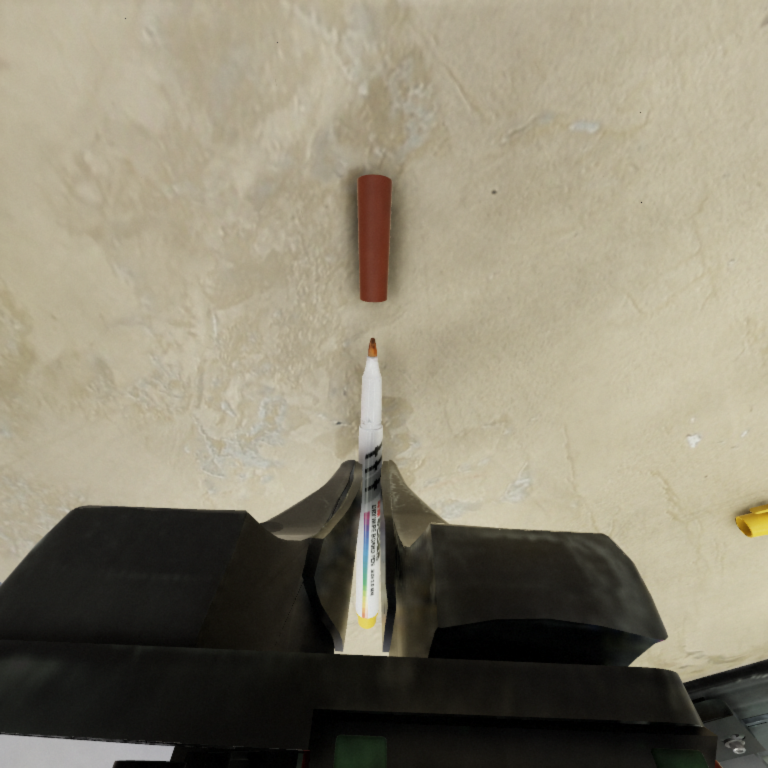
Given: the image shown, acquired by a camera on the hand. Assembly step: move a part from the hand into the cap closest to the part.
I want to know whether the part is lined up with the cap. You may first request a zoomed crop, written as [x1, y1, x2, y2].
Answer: [290, 270, 430, 410]
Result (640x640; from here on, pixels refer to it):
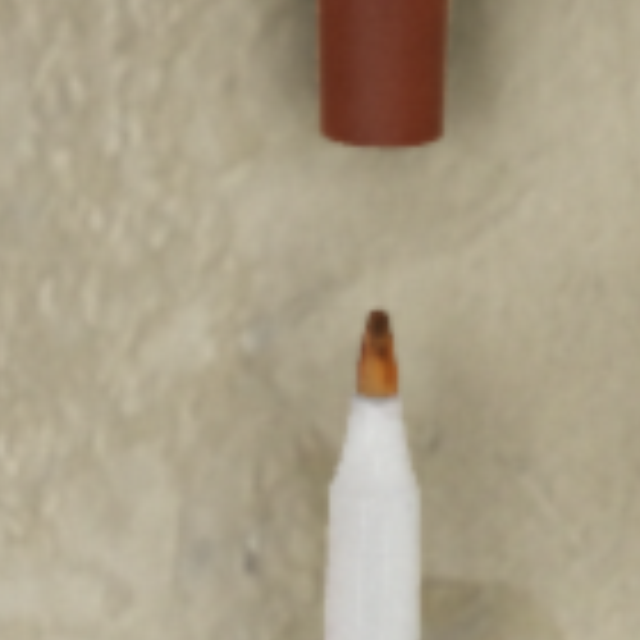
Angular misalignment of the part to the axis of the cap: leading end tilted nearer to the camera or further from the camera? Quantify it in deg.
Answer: further, 14°
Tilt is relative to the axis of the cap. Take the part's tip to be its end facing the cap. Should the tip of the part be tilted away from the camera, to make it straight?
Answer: No
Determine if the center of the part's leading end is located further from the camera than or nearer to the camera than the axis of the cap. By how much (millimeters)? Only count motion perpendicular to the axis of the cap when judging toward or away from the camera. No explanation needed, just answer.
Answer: nearer, 9 mm
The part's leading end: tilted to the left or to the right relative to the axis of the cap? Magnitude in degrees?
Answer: right, 1°
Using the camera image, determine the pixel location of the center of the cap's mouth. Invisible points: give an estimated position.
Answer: [381, 133]
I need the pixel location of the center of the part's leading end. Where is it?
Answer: [378, 309]
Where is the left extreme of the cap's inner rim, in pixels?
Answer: [327, 132]
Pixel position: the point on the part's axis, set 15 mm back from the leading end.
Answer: [374, 481]
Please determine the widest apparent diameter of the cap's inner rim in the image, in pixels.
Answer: 108 px
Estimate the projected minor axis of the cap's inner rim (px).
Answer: 26 px
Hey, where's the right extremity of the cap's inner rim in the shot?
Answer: [436, 134]
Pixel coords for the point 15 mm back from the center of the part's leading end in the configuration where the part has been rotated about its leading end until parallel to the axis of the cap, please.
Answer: [376, 468]
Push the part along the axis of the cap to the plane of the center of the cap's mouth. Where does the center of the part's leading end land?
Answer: [380, 158]
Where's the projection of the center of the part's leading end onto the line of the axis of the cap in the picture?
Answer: [380, 277]
